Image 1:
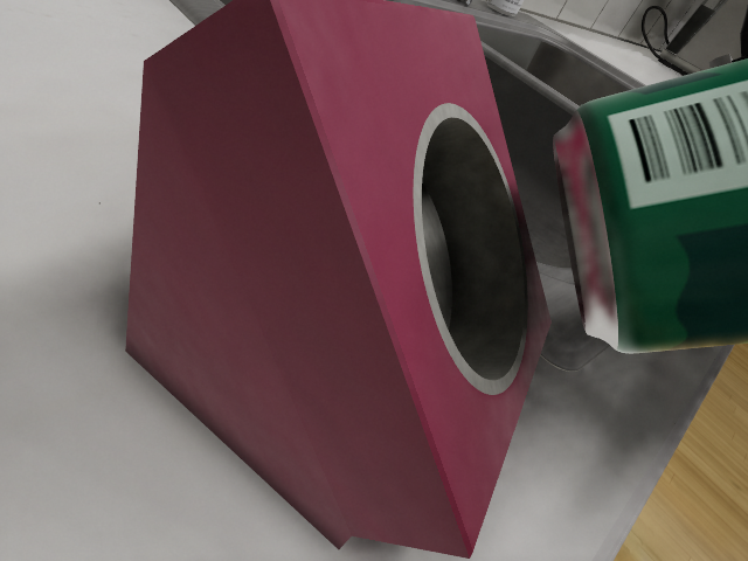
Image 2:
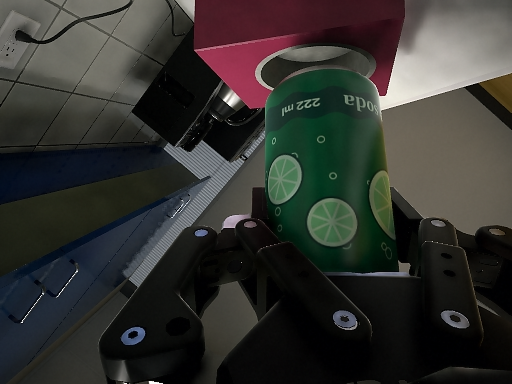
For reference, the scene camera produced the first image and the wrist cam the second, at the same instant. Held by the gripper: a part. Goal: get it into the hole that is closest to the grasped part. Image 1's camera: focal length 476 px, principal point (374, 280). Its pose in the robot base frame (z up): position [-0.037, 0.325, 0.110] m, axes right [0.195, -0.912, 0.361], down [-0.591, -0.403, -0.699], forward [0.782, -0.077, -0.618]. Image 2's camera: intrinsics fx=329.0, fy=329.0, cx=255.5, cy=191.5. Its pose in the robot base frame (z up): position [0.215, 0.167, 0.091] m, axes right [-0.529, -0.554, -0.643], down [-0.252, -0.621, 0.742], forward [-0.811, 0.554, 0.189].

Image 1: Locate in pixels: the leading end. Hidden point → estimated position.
(568, 235)
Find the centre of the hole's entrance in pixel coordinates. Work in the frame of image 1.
(483, 247)
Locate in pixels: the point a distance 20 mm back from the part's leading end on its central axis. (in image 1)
(662, 218)
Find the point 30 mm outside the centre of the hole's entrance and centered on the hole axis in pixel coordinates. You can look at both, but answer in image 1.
(624, 222)
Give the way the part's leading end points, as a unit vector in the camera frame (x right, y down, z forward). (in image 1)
[-0.92, 0.16, 0.36]
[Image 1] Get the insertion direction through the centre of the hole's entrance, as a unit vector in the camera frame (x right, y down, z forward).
[-0.83, 0.14, 0.54]
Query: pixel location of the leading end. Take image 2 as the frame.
(319, 93)
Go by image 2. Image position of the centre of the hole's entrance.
(313, 73)
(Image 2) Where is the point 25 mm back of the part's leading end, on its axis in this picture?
(321, 136)
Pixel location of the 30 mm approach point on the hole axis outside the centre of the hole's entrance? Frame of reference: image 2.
(314, 124)
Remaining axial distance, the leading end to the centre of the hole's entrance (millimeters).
16.7 mm
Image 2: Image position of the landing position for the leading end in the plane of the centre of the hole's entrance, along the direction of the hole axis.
(319, 63)
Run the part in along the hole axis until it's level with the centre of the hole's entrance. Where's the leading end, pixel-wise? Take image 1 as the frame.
(501, 247)
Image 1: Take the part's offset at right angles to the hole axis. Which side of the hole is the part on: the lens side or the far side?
the far side
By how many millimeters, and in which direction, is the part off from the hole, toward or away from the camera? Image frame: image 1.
13.1 mm away from the camera
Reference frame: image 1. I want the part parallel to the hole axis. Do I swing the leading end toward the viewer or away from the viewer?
Away
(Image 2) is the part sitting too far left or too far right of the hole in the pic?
too far right
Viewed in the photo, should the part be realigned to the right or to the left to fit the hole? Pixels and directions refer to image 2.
Left
